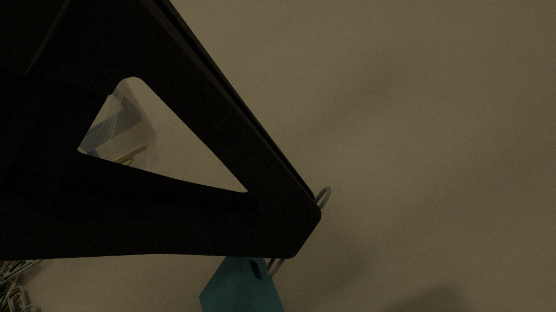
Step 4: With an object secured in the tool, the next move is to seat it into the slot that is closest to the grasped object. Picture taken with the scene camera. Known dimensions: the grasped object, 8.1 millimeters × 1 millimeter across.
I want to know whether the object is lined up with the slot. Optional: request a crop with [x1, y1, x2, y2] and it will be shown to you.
[210, 152, 370, 312]
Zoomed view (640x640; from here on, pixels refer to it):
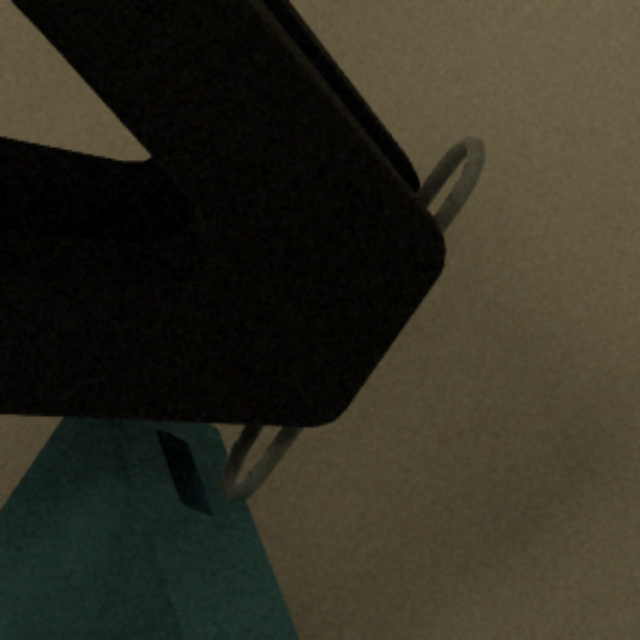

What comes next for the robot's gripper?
Roll the object 11.2 deg anticlockwise, as seen from its rear end. Shift the object 3.0 mm to the left and 1.6 mm further from the camera. Then push it straight in.

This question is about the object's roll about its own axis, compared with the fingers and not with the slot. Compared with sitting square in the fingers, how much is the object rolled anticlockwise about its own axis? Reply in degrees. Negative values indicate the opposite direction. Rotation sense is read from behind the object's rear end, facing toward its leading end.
-5.0

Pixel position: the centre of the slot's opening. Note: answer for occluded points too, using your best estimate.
(184, 471)

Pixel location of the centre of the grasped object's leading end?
(223, 496)

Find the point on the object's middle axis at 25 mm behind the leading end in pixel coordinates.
(442, 190)

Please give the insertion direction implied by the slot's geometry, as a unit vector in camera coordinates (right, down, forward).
[-0.54, 0.81, 0.22]

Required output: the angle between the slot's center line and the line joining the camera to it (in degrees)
68.7 deg

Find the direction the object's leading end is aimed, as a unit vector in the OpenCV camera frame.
[-0.55, 0.80, 0.22]

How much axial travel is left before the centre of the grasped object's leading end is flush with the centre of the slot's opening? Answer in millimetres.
0.8 mm

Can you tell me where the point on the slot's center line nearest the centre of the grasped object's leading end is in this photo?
(190, 462)
